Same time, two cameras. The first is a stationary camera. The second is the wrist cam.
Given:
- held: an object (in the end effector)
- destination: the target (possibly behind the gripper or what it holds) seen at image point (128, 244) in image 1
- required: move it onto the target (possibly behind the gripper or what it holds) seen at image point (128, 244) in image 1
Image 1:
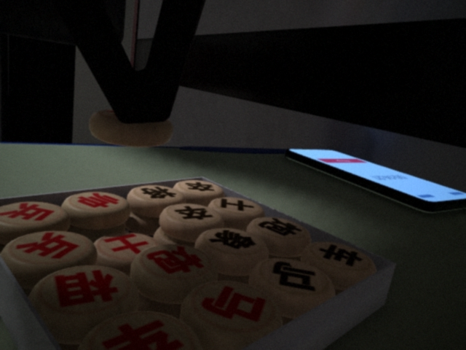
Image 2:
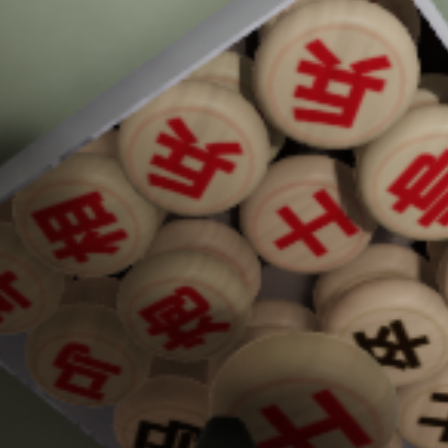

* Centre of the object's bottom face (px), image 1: (131, 139)
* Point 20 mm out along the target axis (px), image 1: (132, 192)
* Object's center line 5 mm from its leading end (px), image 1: (132, 124)
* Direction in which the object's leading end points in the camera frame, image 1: [-0.14, 0.95, 0.27]
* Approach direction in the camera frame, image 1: [-0.14, 0.96, 0.25]
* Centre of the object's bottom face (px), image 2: (302, 386)
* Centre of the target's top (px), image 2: (308, 227)
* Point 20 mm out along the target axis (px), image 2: (313, 301)
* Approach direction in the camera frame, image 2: [0.06, -0.52, 0.85]
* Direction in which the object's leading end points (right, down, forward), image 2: [0.08, -0.51, 0.86]
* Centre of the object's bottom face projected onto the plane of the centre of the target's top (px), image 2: (295, 221)
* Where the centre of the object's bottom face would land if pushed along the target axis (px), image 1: (123, 247)
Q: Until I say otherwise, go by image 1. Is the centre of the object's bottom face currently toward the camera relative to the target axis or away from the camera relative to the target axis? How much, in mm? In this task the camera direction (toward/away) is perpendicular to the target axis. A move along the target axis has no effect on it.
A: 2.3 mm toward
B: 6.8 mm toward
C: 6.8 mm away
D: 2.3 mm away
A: A
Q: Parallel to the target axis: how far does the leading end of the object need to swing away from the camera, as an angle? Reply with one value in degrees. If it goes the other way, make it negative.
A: -1
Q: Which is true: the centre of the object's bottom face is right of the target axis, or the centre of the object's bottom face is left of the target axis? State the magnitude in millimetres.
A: Left, 1.7 mm
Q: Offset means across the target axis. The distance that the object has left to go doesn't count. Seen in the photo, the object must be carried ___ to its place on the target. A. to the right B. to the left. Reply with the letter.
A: A
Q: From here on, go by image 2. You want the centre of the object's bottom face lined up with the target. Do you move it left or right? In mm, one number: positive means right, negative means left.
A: +2.4
